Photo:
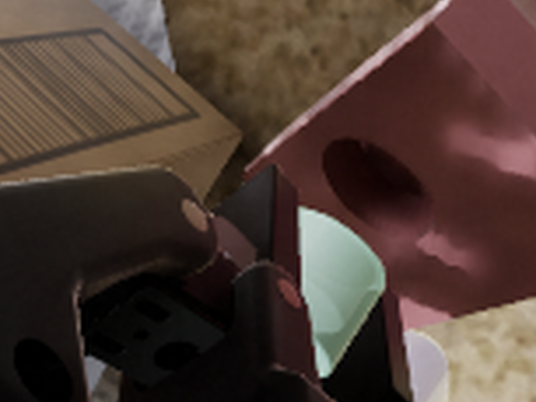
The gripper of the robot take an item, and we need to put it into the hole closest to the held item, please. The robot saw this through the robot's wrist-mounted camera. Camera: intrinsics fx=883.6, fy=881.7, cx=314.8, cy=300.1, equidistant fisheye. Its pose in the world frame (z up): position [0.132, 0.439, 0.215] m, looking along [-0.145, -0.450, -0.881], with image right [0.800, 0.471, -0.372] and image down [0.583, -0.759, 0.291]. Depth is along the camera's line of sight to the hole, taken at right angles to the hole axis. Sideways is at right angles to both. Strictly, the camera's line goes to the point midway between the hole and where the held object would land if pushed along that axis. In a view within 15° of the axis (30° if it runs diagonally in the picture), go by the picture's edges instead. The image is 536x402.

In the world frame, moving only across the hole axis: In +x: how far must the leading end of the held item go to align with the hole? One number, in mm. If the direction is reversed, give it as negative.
-1.0
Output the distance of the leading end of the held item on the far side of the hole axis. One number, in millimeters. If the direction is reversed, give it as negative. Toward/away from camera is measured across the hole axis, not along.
-1.6
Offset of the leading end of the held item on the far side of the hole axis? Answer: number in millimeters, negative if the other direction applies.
-1.6
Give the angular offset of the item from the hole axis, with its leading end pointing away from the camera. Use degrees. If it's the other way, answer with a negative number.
0
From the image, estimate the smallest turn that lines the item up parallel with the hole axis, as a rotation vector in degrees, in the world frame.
[-1, -4, -3]
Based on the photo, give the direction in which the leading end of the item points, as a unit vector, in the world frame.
[-0.09, 0.64, -0.76]
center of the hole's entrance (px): [376, 190]
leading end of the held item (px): [329, 251]
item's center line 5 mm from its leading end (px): [315, 271]
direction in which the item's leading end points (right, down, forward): [0.52, -0.76, 0.39]
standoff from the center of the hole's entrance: 17.7 mm
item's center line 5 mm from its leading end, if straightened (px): [313, 270]
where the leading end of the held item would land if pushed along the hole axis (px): [382, 189]
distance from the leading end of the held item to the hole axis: 1.8 mm
